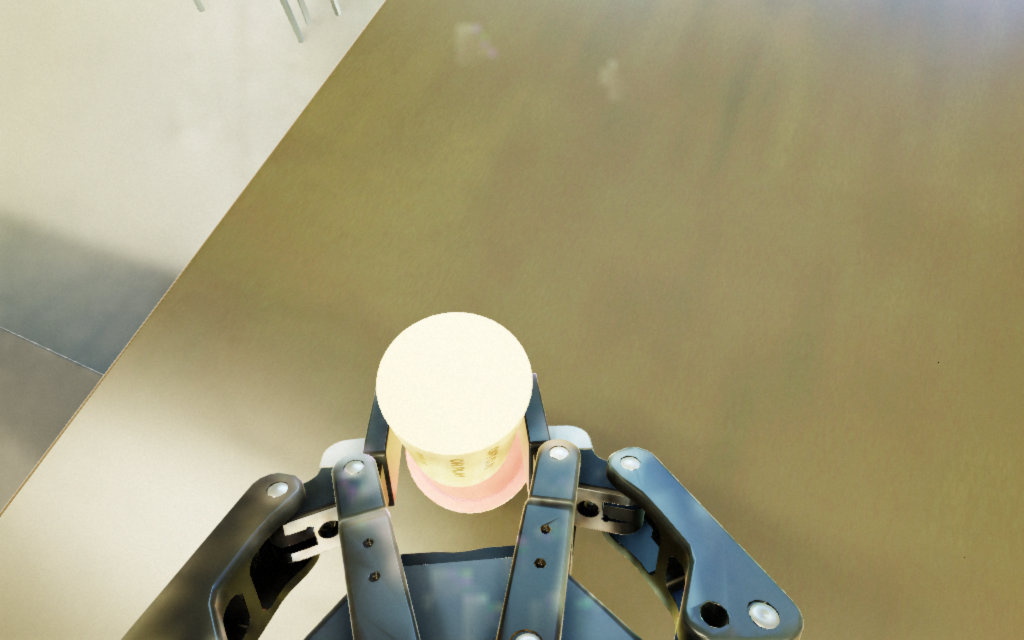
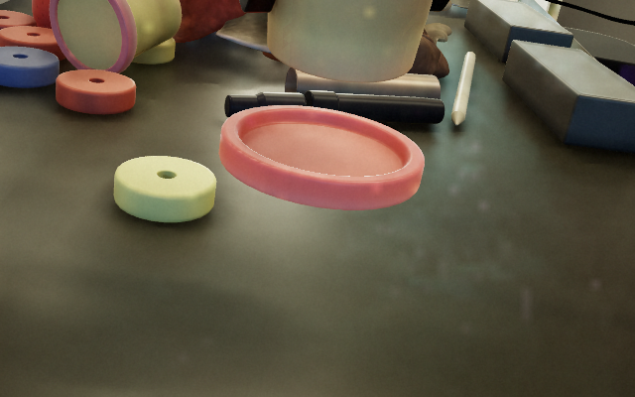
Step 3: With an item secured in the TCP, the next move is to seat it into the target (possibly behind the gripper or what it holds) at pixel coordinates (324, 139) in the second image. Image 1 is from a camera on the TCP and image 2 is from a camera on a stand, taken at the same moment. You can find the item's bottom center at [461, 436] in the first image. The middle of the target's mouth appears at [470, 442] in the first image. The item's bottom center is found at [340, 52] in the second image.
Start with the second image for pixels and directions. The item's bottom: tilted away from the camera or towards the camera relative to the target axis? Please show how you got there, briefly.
Bottom at [340, 52]
10 mm back along its center line: [346, 14]
If it were straight, that would be at [347, 12]
The difference has a component of 1.1 px towards the camera
At about 0.76 px/mm, that's 1.1 / 0.76 = 1.4 mm
Its rear end leans asin(1.4 / 10) = 8° that way, so its bottom points away from the camera
Final answer: away
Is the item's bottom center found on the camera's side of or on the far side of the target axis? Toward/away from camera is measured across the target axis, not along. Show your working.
The second image: bottom at [340, 52], target at [324, 139]
The first image: bottom at [461, 436], target at [470, 442]
Let g be the gap along the axis, d the offset away from the second image's camera, and s the offset to the right in the second image
s ≈ 0.3 mm
In the second image it looks 22.5 mm out along the axis: 0.94 g + 0.34 d = 22.5
In the first image it looks -2.2 mm across the axis (right is positive): -0.77 d - 0.64 s = -2.2
Solving: g = 23.0 mm, d = 2.6 mm
Final answer: far side
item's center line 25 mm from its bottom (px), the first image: [458, 412]
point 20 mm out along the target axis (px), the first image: [465, 432]
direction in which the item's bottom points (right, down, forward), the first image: [-0.04, 0.51, 0.86]
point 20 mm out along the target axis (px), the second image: [336, 65]
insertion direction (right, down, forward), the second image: [-0.16, 0.90, 0.41]
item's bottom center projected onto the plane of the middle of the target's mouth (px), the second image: [325, 136]
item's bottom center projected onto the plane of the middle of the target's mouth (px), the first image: [467, 448]
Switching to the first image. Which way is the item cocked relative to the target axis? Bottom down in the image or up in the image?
down
